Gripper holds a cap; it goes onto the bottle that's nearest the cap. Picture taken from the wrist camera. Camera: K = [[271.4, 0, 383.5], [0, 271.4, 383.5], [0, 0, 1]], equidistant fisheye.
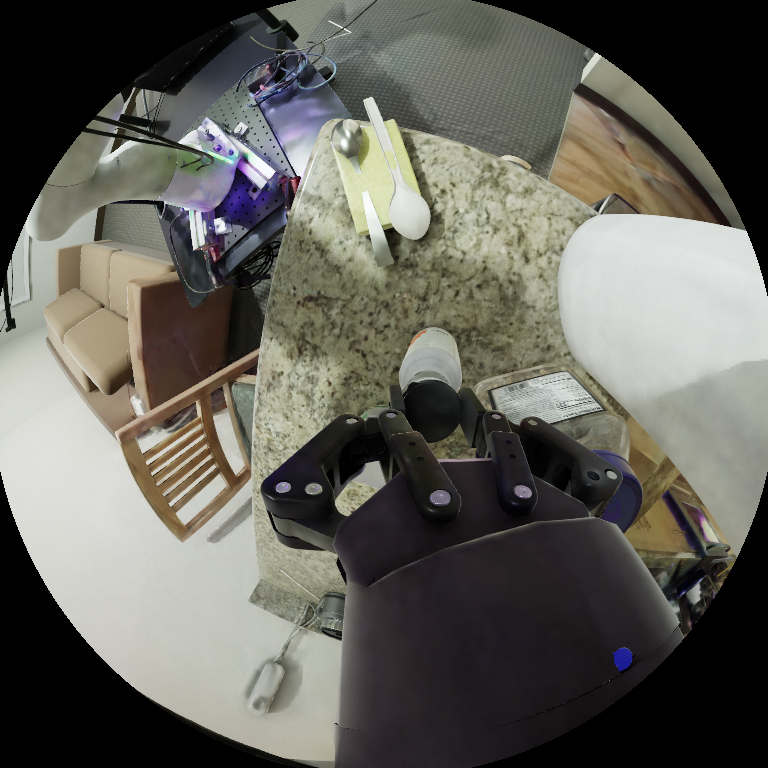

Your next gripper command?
Swing the cap's tail end 10° to the left and 16° further from the camera, pivoting on its leading end. Move the cap 2.8 mm nearer to the camera. Then push it straight on.
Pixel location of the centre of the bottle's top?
(428, 391)
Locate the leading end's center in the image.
(427, 407)
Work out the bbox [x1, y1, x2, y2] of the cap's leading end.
[396, 377, 457, 436]
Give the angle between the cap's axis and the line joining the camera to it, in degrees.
16
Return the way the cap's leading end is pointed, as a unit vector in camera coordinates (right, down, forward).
[0.01, -0.16, 0.99]
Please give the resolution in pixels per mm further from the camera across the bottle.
1.3
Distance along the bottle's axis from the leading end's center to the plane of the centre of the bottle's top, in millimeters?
18.5 mm
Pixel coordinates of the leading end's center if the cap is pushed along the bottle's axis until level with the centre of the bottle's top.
(429, 394)
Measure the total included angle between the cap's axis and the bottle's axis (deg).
19
